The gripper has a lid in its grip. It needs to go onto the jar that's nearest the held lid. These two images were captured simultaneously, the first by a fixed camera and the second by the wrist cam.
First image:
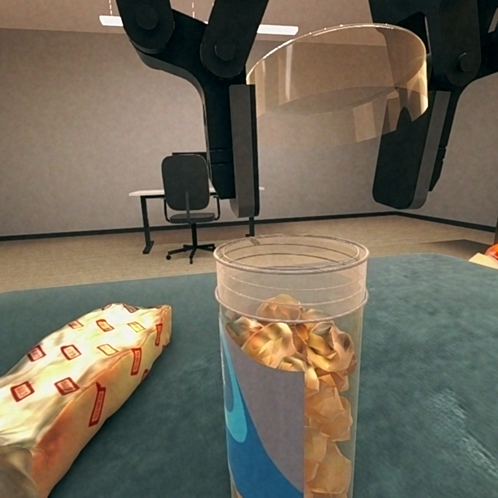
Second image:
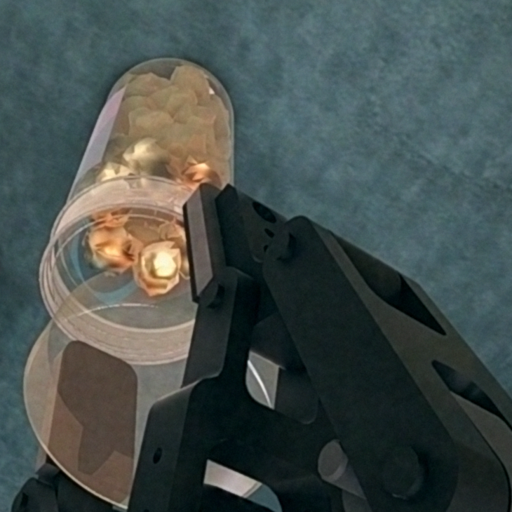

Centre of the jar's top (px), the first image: [288, 248]
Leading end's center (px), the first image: [330, 126]
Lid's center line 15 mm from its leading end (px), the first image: [328, 78]
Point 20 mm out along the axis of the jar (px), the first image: [288, 192]
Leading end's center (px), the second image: [163, 373]
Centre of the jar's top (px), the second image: [137, 290]
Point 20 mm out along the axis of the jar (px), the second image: [128, 338]
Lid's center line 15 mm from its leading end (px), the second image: [146, 418]
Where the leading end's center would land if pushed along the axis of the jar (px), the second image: [176, 266]
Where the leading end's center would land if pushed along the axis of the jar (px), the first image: [327, 247]

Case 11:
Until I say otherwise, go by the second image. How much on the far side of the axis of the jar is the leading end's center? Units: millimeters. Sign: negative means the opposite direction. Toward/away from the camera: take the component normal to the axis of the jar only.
-9.9

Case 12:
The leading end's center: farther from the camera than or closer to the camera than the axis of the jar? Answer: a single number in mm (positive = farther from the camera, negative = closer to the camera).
-9.9

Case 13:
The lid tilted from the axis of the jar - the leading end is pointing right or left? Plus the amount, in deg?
Right, 9°

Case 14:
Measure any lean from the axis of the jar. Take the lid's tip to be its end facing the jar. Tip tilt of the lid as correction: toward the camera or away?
As correction, the tip should be tilted 5° toward the camera.

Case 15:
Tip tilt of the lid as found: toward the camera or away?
As found, the tip is tilted 5° away from the camera.

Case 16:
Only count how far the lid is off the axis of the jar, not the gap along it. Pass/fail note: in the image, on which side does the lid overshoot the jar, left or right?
Right

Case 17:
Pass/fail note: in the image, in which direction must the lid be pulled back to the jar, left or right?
Left

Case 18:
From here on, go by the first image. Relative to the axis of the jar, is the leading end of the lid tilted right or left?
Right

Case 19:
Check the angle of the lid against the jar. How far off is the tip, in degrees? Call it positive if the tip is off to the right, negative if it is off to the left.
+4°

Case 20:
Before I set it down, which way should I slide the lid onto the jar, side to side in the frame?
Left
